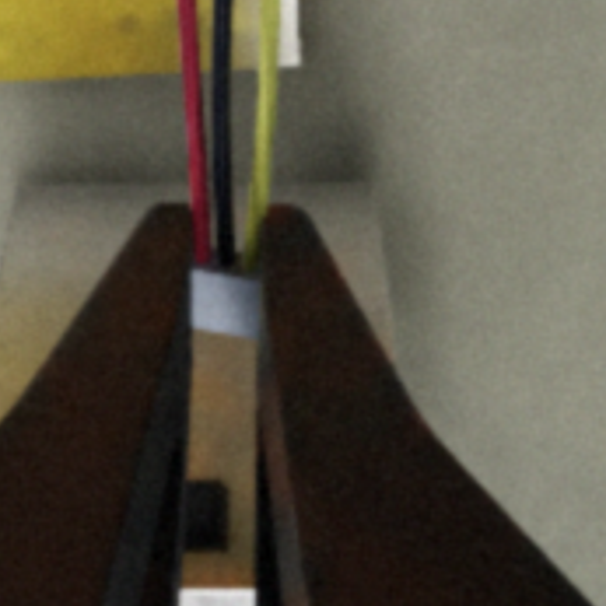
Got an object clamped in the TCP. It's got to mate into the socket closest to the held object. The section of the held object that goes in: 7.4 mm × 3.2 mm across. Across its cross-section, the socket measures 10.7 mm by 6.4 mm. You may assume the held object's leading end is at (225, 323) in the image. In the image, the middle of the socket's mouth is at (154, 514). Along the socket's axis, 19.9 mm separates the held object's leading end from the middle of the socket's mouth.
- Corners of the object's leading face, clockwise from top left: (191, 302), (269, 316), (261, 344), (181, 329)
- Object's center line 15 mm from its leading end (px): (227, 173)
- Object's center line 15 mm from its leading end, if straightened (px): (224, 162)
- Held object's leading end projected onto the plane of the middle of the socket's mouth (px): (227, 510)
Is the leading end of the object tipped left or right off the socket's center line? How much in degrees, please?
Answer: 1 deg left
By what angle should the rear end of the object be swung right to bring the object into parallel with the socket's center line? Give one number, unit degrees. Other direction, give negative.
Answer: -1
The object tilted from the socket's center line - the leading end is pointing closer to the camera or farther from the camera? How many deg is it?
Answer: 5 deg farther
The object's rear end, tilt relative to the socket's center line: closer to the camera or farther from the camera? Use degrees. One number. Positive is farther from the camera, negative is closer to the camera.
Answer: -5
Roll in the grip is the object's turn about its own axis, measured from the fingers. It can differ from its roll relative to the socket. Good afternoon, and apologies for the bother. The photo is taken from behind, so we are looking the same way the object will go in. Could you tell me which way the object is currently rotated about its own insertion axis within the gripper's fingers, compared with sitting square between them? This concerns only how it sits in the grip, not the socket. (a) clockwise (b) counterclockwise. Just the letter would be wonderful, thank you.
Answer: a
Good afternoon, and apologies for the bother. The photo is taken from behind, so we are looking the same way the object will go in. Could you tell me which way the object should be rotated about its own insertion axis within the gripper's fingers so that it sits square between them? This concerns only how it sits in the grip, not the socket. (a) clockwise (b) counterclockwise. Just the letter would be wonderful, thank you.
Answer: b
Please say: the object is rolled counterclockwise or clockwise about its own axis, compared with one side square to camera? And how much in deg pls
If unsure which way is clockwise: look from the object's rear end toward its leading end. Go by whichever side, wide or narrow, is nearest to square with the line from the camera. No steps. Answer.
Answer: 13 deg clockwise
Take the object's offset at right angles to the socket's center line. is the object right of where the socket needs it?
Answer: yes
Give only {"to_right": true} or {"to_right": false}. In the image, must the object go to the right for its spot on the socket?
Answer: {"to_right": false}
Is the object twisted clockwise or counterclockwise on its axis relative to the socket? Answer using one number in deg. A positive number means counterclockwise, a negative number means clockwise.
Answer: -13
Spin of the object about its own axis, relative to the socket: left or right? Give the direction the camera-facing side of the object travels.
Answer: Left
